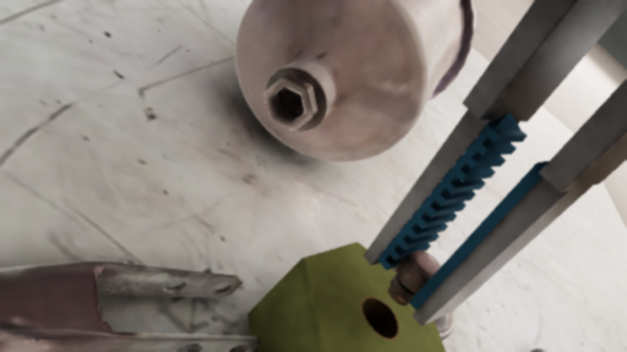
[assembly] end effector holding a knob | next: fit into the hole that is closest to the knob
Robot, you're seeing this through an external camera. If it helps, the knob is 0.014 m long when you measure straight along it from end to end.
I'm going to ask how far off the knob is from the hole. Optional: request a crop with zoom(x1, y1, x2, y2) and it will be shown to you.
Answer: zoom(320, 212, 460, 352)
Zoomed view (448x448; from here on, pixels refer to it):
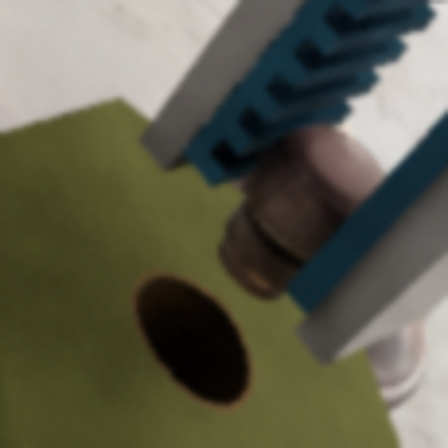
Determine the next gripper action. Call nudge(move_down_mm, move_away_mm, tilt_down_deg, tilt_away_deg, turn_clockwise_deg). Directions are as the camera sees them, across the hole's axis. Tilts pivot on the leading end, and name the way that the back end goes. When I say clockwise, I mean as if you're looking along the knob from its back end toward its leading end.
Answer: nudge(1.4, -1.4, 6, 3, 0)
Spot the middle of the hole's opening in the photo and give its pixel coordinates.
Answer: (195, 337)
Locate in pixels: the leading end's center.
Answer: (252, 268)
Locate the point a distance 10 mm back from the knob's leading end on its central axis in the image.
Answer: (318, 195)
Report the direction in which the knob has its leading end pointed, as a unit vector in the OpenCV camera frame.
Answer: [-0.48, 0.72, 0.50]
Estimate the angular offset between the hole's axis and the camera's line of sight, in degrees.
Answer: 56 degrees
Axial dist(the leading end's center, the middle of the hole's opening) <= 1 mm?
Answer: No
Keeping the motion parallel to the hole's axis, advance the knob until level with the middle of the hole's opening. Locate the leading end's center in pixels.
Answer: (191, 319)
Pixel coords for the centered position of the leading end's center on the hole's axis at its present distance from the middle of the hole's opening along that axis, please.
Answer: (256, 286)
